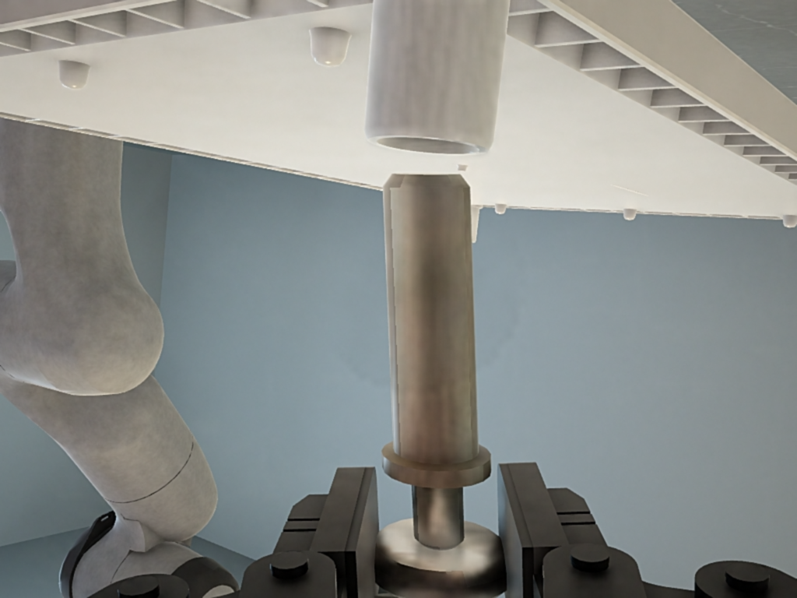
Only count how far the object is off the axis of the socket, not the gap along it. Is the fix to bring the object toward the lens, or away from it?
Toward the lens, 2 mm.
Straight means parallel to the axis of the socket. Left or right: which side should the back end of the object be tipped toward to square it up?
Left
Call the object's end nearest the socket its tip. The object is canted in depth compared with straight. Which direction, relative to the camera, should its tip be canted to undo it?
Away from the camera
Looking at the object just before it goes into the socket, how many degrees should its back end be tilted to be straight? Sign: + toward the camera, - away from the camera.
+12°
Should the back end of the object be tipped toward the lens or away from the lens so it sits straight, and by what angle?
Toward the lens, 12°
